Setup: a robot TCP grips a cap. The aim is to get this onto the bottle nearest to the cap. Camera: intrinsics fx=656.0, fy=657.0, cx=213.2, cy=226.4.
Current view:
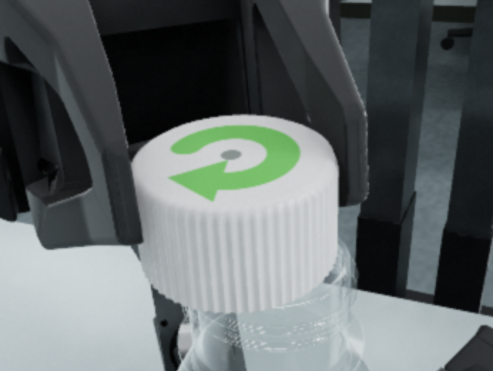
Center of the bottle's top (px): [266, 256]
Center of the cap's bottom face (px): [238, 248]
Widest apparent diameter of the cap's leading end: 196 px
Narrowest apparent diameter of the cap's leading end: 115 px
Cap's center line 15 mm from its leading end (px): [231, 167]
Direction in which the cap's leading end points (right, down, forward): [0.08, 0.83, 0.55]
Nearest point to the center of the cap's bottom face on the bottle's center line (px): [266, 246]
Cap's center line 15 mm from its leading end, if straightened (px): [232, 165]
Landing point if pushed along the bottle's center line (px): [238, 258]
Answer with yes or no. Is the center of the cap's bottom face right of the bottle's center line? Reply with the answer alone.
No
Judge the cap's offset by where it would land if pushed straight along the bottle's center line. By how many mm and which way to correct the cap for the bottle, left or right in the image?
5 mm right
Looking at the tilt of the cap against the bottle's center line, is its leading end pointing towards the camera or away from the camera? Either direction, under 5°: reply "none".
none
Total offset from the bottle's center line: 5 mm
